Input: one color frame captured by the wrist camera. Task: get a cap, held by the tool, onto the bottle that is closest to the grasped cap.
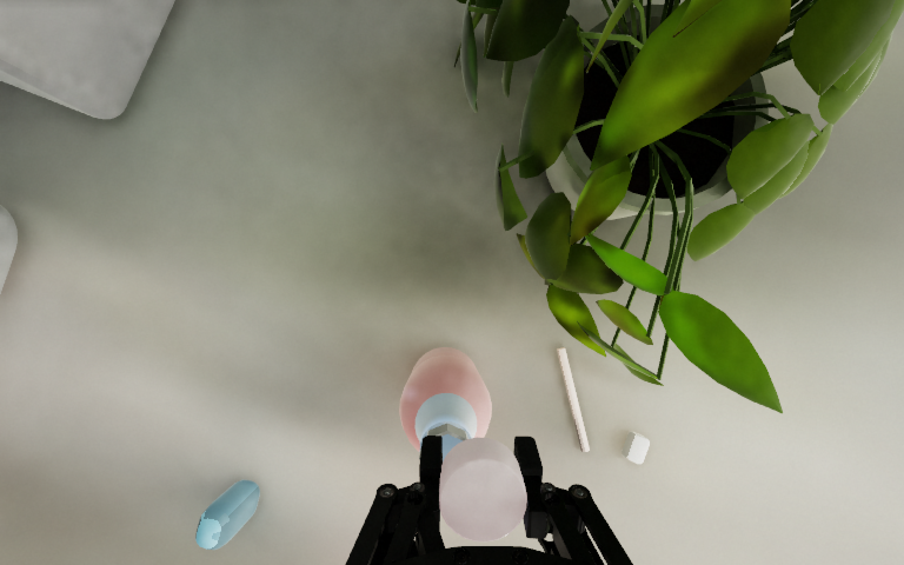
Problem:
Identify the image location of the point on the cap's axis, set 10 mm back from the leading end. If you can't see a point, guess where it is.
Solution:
(482, 491)
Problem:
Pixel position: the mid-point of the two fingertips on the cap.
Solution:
(478, 459)
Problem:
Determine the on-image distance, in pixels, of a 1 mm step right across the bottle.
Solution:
2.2
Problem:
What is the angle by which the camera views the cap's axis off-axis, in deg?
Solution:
29.6
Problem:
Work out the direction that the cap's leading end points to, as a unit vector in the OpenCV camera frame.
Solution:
[0.00, -0.09, 1.00]
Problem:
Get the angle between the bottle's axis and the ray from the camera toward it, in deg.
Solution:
19.1
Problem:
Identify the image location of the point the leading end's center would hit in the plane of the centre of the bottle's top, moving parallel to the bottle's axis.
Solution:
(473, 447)
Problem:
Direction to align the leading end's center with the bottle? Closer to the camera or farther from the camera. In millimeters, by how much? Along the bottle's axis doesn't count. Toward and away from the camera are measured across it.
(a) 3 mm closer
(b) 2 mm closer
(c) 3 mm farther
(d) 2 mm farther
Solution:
c
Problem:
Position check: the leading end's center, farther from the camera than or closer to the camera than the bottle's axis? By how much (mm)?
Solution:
3 mm closer
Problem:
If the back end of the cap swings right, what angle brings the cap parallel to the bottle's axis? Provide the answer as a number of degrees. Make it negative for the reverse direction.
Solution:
2.3
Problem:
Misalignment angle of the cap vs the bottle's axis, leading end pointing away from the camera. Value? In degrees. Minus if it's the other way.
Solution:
-8.2
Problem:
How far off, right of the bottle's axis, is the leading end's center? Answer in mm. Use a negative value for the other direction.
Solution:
13
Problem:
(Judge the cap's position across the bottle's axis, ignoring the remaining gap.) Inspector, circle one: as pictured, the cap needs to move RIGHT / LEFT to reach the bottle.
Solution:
Left
